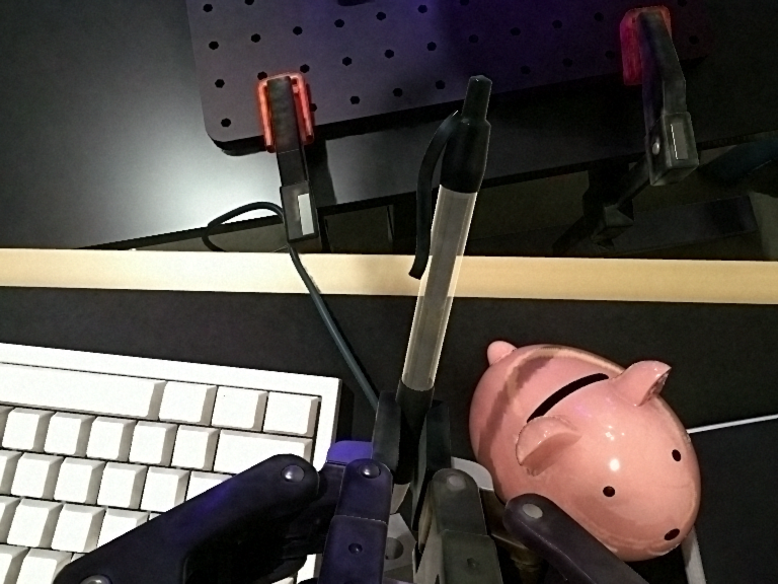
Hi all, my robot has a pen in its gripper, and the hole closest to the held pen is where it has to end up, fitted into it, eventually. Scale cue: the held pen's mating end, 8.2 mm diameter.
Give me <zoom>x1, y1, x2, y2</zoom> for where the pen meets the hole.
<zoom>280, 364, 500, 584</zoom>
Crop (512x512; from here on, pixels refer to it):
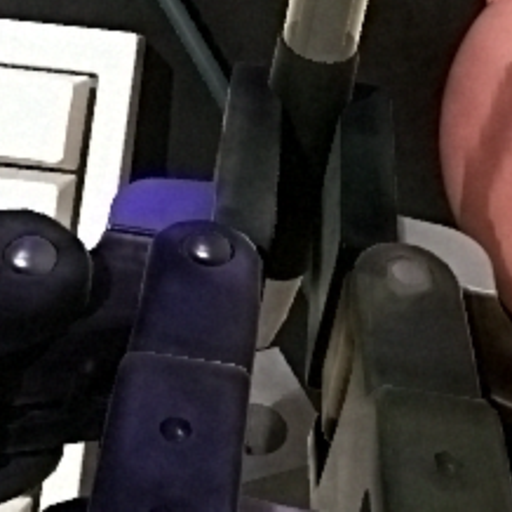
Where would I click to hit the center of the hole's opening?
[254, 428]
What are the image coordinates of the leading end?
[258, 338]
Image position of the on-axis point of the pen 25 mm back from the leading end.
[284, 212]
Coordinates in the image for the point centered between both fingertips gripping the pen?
[297, 133]
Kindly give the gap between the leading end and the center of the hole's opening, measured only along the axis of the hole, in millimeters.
25.5
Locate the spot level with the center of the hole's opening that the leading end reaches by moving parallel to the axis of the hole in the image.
[243, 469]
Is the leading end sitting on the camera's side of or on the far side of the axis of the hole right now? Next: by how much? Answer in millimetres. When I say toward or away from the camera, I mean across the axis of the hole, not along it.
8.4 mm to the camera's side
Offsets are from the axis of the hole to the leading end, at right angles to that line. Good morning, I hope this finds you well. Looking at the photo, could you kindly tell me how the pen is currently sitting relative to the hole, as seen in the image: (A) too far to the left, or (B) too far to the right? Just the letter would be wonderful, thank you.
A
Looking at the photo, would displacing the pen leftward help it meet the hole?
No
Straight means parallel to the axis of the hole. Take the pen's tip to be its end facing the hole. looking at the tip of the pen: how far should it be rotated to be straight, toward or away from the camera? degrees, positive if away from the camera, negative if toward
-6°
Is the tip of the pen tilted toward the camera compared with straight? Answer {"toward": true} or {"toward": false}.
{"toward": false}
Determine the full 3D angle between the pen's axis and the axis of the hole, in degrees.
7
